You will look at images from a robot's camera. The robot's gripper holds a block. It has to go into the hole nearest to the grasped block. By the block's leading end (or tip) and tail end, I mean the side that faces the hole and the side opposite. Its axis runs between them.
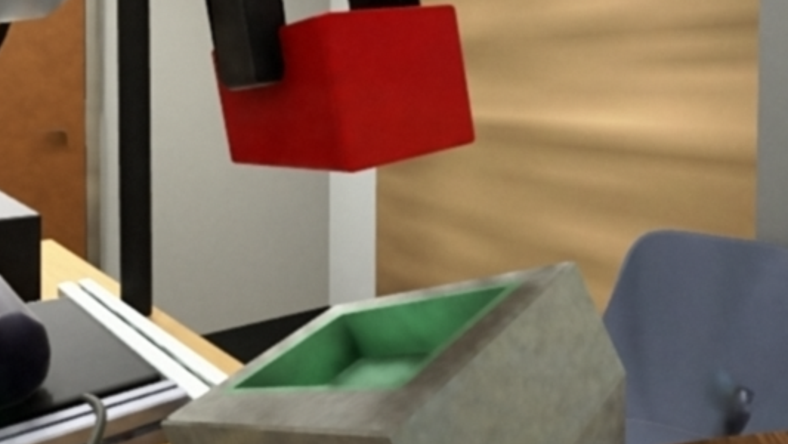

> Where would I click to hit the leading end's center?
(343, 154)

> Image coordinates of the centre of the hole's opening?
(361, 340)

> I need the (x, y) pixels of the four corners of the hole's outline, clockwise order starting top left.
(231, 388), (340, 314), (509, 285), (395, 382)

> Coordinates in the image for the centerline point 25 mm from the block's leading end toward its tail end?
(325, 43)

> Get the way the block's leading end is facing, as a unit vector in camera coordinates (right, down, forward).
[0.14, 0.99, 0.07]

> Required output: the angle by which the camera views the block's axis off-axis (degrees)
84 degrees

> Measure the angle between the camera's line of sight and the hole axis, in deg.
76 degrees

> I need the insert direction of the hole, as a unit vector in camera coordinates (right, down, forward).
[0.41, 0.91, 0.02]

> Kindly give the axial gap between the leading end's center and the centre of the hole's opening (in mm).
37 mm

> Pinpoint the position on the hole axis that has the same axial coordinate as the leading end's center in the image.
(287, 179)

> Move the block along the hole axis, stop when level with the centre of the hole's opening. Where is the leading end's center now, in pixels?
(412, 304)

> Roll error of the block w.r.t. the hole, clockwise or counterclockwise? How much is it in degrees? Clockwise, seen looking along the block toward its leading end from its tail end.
Clockwise, 9 degrees

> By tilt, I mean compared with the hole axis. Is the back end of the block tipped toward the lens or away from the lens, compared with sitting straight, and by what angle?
Toward the lens, 8°

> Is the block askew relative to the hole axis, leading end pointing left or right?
Left

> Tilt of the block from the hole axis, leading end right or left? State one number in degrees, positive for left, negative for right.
15

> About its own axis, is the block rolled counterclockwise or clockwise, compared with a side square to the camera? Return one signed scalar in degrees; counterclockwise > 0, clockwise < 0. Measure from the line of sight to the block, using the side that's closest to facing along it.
27

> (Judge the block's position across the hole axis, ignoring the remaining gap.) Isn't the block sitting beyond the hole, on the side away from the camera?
Yes

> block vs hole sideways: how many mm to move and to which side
13 mm, left

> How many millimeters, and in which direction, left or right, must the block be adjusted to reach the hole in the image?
13 mm, left
